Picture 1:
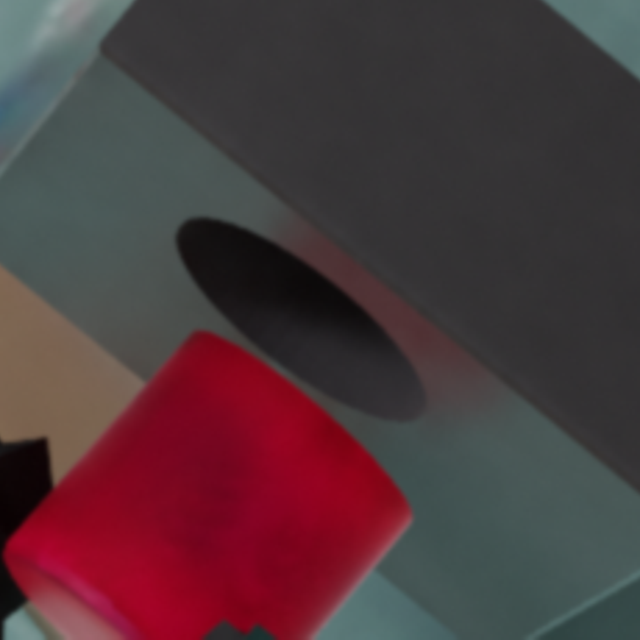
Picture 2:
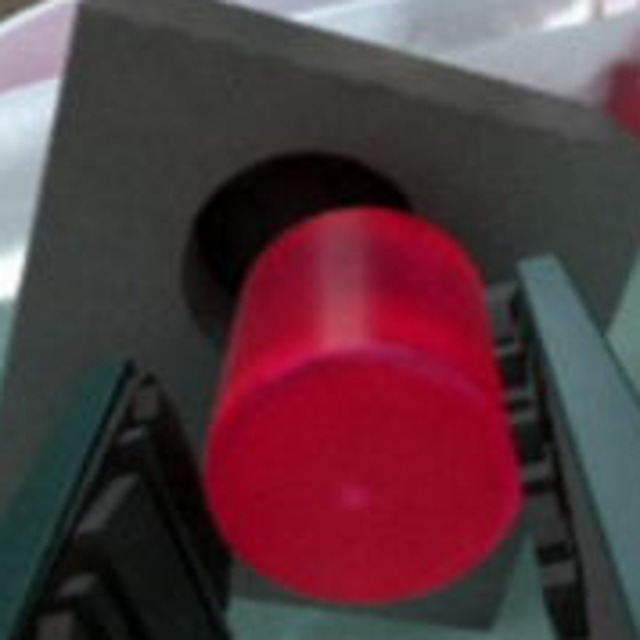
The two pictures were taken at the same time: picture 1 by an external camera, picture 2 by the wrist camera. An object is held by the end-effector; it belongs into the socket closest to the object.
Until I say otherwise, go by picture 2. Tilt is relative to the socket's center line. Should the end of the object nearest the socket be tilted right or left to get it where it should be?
left
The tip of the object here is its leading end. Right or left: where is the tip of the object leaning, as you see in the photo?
right
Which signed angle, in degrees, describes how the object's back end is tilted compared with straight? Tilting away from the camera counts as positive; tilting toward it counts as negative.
+5°
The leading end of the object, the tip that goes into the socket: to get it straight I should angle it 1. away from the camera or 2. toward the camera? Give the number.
1
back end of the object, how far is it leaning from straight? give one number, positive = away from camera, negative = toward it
+5°
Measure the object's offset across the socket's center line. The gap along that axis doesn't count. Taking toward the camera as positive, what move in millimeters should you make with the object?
3.1 mm
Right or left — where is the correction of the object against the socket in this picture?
Left
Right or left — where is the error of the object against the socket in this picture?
Right
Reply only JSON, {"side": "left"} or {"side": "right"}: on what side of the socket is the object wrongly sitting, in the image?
{"side": "right"}
